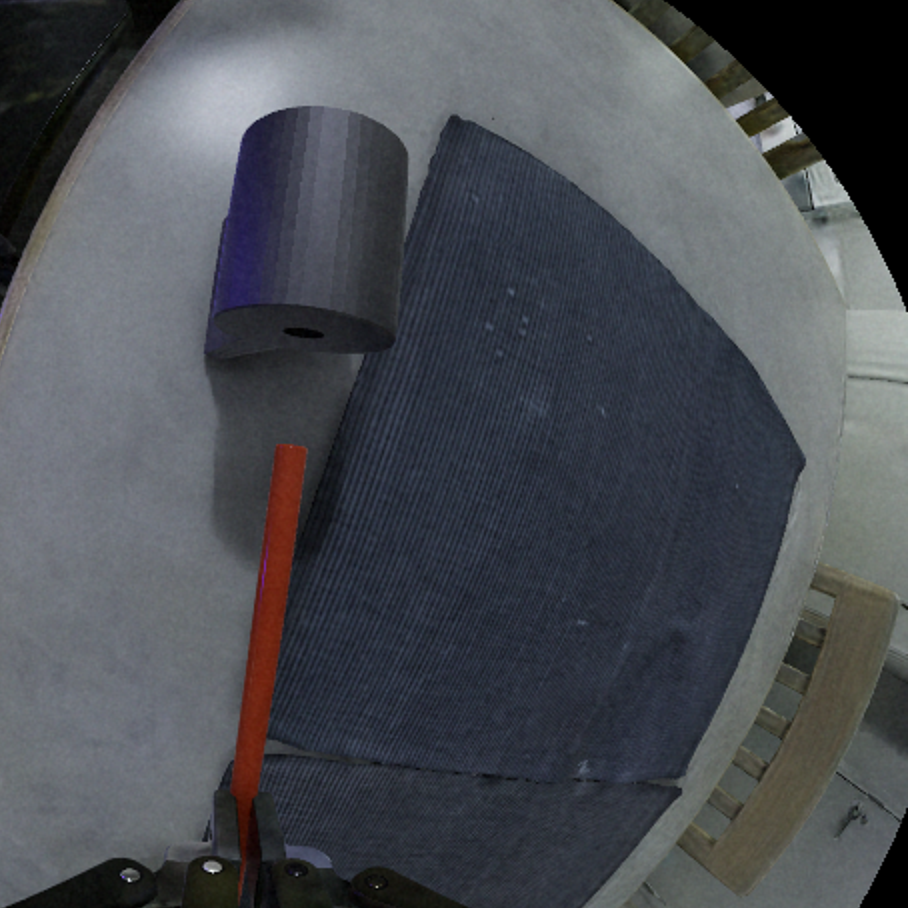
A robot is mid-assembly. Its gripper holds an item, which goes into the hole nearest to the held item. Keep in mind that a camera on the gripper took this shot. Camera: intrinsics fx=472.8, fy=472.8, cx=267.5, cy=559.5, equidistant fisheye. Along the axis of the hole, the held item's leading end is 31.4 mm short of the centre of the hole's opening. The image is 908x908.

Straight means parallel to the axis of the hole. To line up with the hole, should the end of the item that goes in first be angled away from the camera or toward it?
toward
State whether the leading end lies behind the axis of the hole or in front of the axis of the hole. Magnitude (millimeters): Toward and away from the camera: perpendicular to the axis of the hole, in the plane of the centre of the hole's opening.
Can't tell exactly from this view: probably between 5 mm in front and 5 mm behind. A closer look or another angle would help.
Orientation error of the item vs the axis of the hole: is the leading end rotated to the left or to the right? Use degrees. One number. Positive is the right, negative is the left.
1
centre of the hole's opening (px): (303, 333)
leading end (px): (291, 446)
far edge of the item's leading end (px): (291, 448)
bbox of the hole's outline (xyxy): [282, 327, 324, 338]
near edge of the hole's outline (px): (304, 328)
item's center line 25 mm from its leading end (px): (278, 540)
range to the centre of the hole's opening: 13.1 cm
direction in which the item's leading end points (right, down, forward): [0.13, -0.98, -0.12]
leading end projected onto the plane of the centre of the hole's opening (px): (305, 331)
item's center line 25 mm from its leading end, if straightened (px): (280, 539)
